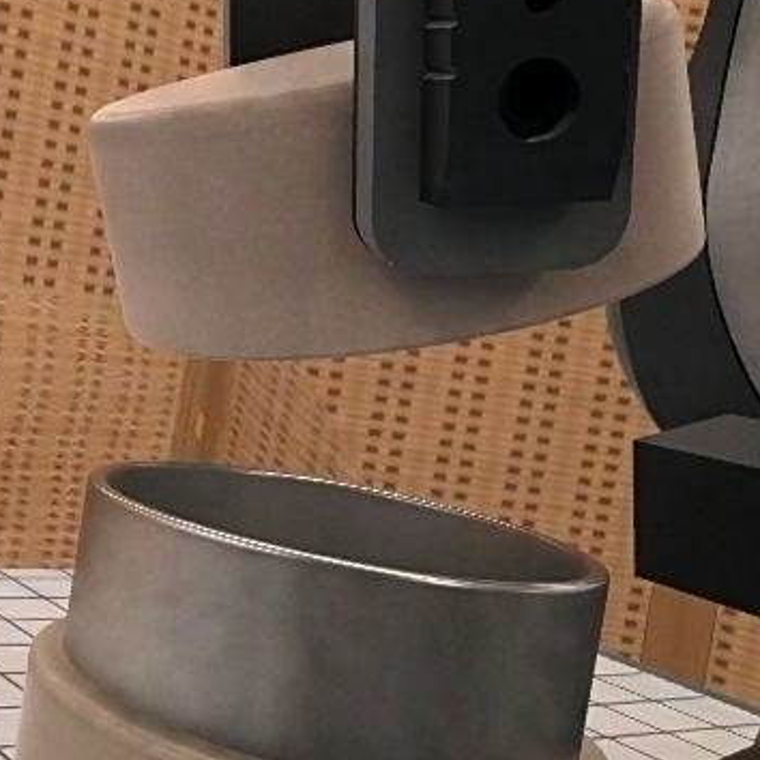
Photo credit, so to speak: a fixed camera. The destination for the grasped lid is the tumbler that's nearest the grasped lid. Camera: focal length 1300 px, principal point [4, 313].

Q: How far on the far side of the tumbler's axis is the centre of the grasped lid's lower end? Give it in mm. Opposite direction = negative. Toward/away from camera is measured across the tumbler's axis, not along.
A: 7

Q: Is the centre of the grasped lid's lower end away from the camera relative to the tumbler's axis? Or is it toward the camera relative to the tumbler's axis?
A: Away

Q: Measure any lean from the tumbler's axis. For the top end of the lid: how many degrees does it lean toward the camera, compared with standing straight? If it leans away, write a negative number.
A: +15°

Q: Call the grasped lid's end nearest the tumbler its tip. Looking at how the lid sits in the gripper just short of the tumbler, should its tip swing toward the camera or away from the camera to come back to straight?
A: Its tip should swing 15° toward the camera.

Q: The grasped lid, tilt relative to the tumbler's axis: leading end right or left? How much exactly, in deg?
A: Right, 17°
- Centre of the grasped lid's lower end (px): [396, 275]
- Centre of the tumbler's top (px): [337, 513]
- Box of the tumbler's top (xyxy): [88, 458, 611, 587]
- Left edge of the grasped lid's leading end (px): [132, 313]
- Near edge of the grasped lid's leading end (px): [414, 351]
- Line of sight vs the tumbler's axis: 81°
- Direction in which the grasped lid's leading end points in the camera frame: [0.22, 0.96, 0.20]
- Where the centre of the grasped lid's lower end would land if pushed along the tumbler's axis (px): [358, 507]
